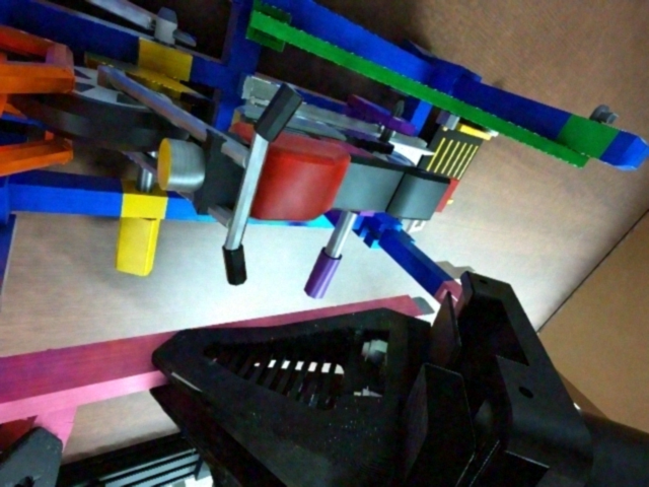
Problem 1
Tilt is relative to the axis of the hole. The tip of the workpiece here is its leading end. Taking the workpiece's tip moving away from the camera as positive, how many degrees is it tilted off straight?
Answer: -3.2°

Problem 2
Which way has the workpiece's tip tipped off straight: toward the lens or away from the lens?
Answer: Toward the lens, by 3.2°.

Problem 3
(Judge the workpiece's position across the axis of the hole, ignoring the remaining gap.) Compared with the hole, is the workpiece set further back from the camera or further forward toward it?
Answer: Further back

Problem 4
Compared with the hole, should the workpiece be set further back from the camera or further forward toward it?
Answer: Further forward

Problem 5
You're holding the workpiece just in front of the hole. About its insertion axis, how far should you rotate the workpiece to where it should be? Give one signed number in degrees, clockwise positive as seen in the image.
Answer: -5.9°

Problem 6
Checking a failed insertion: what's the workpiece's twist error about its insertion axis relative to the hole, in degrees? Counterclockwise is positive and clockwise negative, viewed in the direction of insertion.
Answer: -5.9°

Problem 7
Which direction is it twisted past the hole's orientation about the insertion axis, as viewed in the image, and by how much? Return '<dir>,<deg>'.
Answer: clockwise,5.9

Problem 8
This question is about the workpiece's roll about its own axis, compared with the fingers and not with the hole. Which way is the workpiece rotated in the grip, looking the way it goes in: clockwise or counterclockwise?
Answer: clockwise

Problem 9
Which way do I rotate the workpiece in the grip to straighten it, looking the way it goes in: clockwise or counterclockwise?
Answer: counterclockwise

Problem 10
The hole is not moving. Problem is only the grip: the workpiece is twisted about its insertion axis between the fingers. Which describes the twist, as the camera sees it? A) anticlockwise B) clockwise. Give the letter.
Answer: B

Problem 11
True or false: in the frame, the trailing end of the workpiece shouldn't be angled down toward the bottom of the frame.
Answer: True

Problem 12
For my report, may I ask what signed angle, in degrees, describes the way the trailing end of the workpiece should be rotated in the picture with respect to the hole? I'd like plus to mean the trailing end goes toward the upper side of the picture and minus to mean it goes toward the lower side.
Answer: +1.5°

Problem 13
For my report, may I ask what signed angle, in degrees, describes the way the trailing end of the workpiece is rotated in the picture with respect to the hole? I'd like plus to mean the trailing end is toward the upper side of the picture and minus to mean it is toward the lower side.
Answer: -1.5°
